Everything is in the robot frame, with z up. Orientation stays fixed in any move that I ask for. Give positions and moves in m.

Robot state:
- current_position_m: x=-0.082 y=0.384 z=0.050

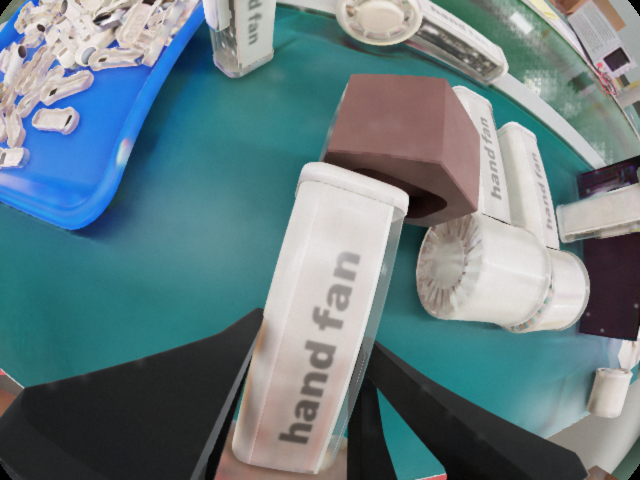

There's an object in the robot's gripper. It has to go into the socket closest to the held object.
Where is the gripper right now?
x=-0.082 y=0.384 z=0.050
